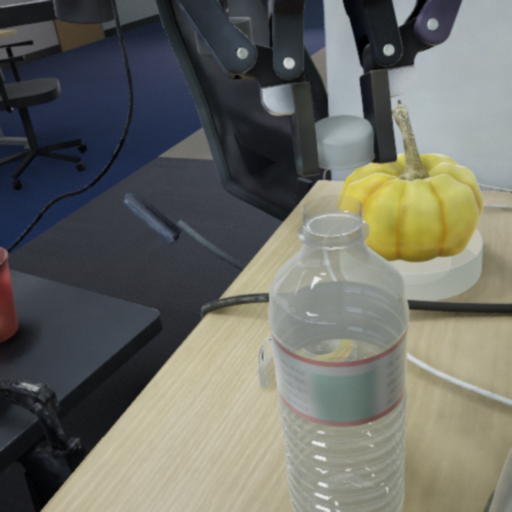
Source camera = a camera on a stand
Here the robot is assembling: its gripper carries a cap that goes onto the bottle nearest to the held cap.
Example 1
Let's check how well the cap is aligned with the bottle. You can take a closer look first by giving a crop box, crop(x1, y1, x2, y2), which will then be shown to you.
crop(270, 80, 450, 260)
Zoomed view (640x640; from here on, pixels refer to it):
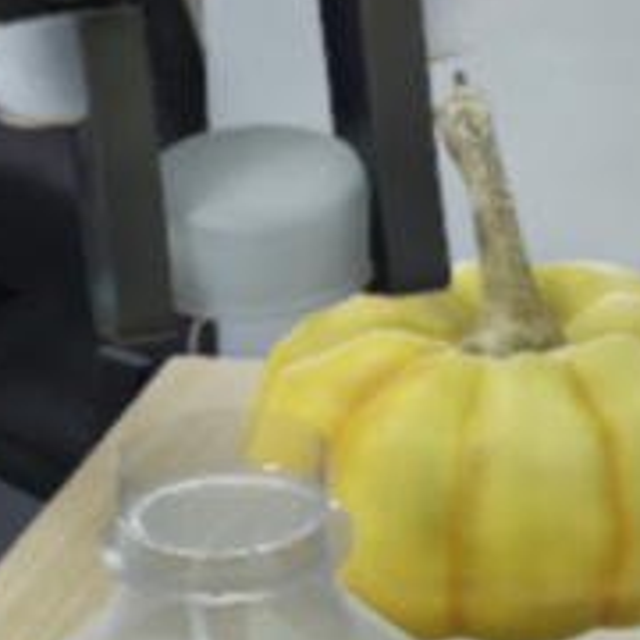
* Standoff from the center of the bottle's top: 23 mm
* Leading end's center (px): (256, 262)
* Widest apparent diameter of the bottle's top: 212 px
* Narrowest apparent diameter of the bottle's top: 95 px
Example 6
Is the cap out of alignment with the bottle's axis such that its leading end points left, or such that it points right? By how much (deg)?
Left, 1°
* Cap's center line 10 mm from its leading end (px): (254, 188)
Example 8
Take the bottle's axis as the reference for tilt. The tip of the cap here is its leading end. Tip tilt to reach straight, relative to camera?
9° toward the camera.
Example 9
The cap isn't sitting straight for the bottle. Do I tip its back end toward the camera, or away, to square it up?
Away
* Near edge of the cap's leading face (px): (259, 323)
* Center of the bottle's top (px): (223, 506)
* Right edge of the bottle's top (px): (331, 501)
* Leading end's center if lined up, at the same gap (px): (214, 325)
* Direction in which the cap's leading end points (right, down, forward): [0.11, 0.78, 0.61]
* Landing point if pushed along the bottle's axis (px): (262, 435)
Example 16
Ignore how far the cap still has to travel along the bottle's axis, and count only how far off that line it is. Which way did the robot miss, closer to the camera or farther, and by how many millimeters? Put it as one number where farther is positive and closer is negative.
+20 mm
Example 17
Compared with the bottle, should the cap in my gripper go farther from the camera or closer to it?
It should go closer to the camera.
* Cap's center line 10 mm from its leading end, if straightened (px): (253, 183)
